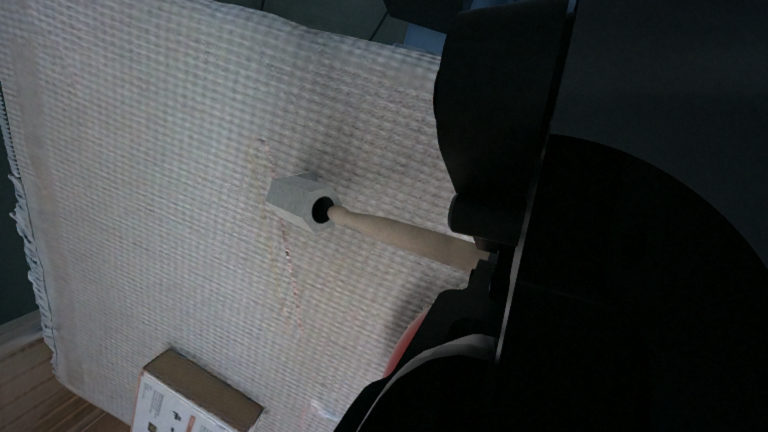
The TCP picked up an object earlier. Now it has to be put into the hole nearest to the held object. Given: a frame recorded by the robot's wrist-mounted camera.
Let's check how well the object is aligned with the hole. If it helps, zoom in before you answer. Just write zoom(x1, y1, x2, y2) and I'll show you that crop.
zoom(280, 150, 390, 260)
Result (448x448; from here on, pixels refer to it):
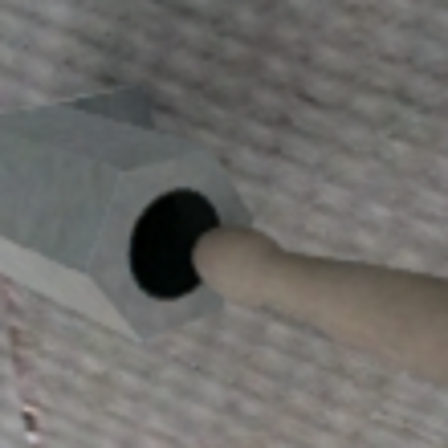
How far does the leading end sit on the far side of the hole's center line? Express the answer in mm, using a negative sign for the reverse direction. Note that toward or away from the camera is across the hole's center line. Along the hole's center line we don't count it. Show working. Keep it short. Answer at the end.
Leading end at (202,250), hole at (176,245)
Gap along the axis ≈ 0.8 mm
Pushed straight in, it lands at (200,249)
Its miss has a component of 23.3 px further from the camera
Scale that way ≈ 4.27 px/mm
Offset = 23.3 / 4.27 = 5.5 mm
Answer: 5.5
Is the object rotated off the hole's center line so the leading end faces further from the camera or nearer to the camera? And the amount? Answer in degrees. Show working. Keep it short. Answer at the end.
If it were straight, the object would be seen about 42° from end-on
It's seen about 42° from end-on
Its tail end leans 42 - 42 = 0°
Answer: 0°
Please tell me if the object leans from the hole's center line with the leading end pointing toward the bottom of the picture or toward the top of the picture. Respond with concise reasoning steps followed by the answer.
Leading end at (202,250)
30 mm back along its center line: (320,289)
If it were straight, that would be at (317,294)
The difference has a component of 5.5 px toward the top of the picture
At about 6.04 px/mm, that's 5.5 / 6.04 = 0.9 mm
Its tail end leans asin(0.9 / 30) = 2° that way, so its leading end points toward the bottom of the picture
Answer: down
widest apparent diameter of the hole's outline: 107 px
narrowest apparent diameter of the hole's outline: 82 px
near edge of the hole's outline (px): (135,229)
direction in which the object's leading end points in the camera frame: [-0.78, -0.23, 0.58]
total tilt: 2°
